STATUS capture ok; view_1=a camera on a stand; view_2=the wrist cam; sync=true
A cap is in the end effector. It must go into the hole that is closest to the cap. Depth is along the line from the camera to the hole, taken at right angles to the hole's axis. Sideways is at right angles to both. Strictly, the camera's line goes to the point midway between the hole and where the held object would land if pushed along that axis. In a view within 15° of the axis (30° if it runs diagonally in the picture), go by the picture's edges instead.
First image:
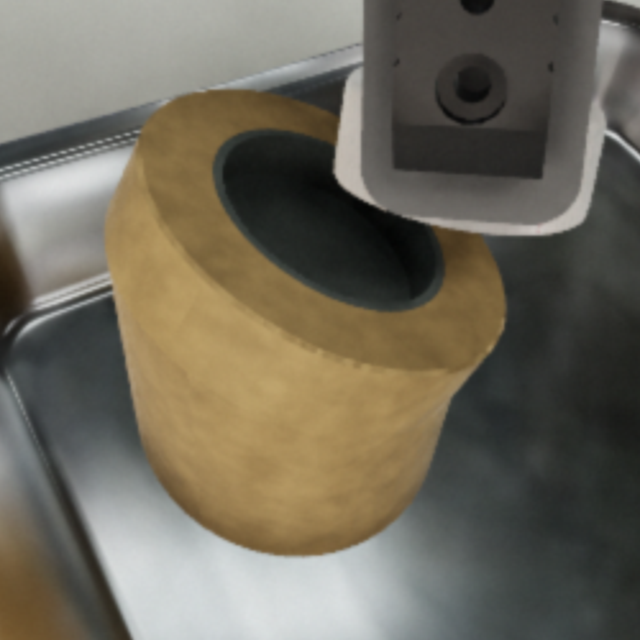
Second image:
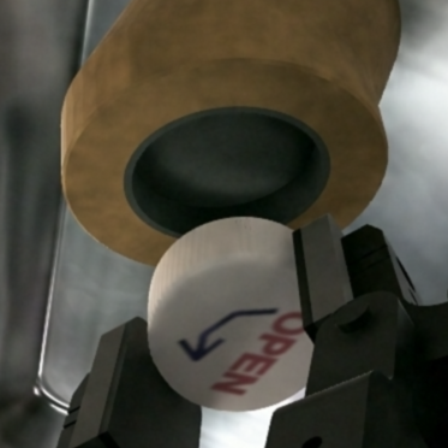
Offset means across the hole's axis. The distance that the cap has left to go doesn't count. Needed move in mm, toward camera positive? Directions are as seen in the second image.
12.7 mm

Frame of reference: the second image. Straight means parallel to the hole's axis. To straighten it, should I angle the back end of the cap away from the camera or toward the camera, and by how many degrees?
Away from the camera, 25 degrees

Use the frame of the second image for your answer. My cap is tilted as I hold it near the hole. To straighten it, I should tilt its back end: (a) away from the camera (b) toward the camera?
a
